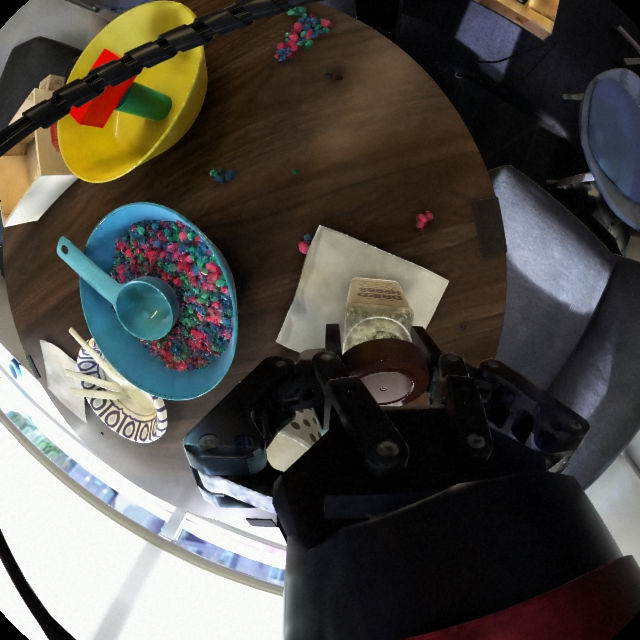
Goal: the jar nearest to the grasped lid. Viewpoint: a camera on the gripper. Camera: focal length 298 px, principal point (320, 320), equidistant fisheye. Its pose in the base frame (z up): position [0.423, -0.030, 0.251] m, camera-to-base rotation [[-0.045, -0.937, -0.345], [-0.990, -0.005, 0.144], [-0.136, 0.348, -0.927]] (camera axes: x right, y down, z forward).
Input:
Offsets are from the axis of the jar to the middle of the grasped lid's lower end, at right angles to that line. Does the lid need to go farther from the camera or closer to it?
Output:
Farther from the camera, by 1.0 mm.

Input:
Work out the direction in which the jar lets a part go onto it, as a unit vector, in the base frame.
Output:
[0.00, 0.00, -1.00]

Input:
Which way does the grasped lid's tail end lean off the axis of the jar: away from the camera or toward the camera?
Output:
Away

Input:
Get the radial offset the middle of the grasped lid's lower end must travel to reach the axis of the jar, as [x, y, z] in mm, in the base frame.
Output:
[-1.1, 0.5, 0.0]

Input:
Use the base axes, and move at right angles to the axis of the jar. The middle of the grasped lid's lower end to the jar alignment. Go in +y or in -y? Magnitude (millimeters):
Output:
0.5 mm +y
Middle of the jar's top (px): (379, 358)
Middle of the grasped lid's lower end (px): (381, 367)
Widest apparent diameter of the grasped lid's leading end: 90 px
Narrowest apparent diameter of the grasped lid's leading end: 53 px
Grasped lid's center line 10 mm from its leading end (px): (383, 384)
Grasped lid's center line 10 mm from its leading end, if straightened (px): (382, 378)
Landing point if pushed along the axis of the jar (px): (380, 356)
